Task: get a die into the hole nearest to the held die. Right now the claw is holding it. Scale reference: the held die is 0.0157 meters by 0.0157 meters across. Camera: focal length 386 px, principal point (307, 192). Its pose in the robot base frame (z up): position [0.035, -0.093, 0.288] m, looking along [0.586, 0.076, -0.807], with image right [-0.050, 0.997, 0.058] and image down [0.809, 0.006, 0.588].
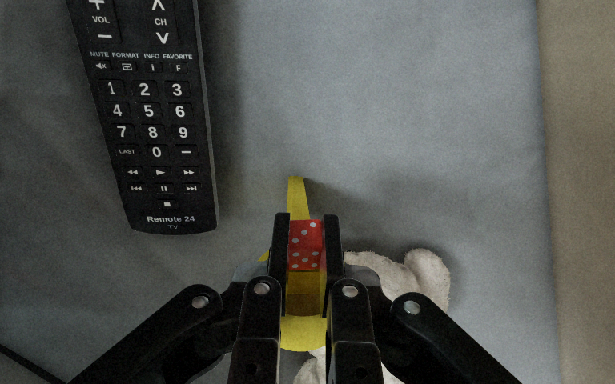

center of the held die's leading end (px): (302, 255)
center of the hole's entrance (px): (302, 274)
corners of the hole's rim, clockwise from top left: (278, 258), (322, 257), (327, 293), (278, 293)
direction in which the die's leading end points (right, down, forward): [-0.05, 0.72, 0.69]
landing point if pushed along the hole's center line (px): (301, 270)
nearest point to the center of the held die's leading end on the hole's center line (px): (302, 259)
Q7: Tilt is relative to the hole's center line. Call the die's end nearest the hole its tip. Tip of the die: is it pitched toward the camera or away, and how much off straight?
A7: Away, 8°
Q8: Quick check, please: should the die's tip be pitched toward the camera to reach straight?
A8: Yes
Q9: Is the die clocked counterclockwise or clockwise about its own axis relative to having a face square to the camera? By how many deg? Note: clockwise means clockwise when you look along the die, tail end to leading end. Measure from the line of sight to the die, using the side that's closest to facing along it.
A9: 8° counterclockwise
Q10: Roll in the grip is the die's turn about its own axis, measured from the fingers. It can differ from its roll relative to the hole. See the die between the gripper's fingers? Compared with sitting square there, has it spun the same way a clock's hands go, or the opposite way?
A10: It has spun the opposite way to a clock's hands, by 6°.
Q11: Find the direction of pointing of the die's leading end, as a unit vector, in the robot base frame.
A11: [0.99, 0.01, -0.14]
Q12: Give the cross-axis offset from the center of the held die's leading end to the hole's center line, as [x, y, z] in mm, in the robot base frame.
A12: [0.0, 0.0, 2.4]
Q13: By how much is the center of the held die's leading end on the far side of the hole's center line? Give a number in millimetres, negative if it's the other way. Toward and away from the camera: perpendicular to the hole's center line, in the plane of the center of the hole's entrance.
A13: +2
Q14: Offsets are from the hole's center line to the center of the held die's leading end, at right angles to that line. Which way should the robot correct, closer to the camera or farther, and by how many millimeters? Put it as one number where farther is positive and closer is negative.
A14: -2 mm
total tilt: 8°
